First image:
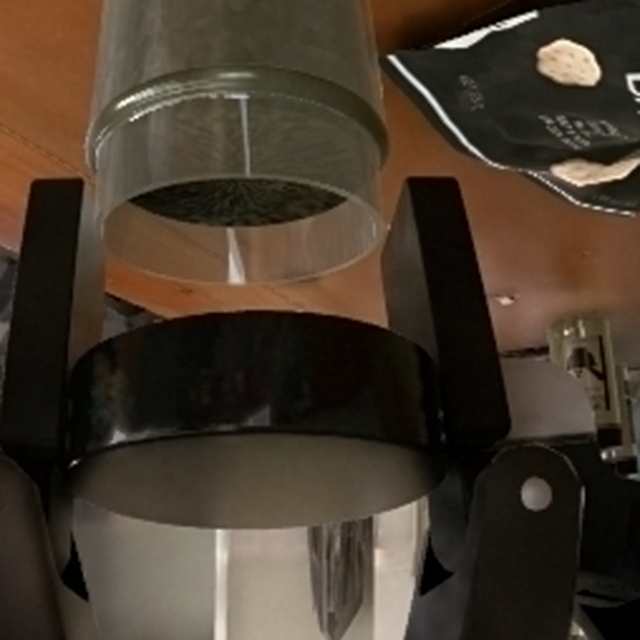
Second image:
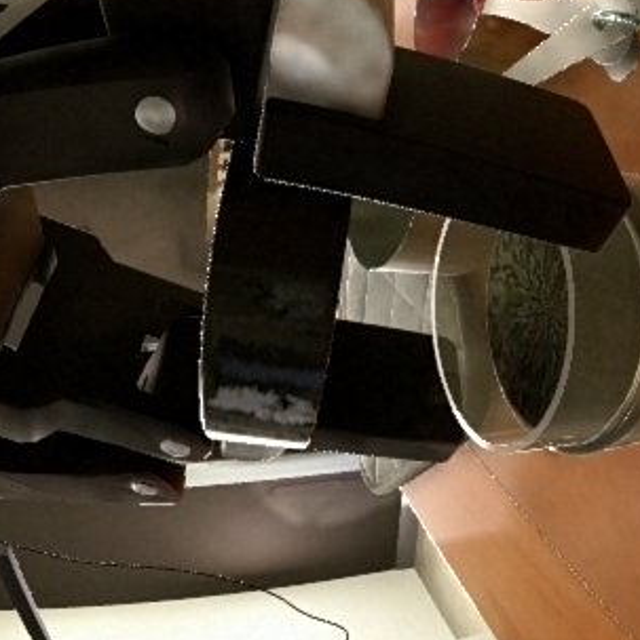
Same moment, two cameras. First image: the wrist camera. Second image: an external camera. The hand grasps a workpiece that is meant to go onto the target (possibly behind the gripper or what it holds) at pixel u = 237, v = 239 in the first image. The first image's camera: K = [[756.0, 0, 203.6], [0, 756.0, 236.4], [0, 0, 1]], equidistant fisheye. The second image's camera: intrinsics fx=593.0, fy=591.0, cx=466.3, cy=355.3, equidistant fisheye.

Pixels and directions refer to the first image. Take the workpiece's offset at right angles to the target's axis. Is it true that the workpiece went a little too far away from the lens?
No
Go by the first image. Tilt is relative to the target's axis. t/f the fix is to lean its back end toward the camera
false
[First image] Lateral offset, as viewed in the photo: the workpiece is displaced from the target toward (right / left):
Right
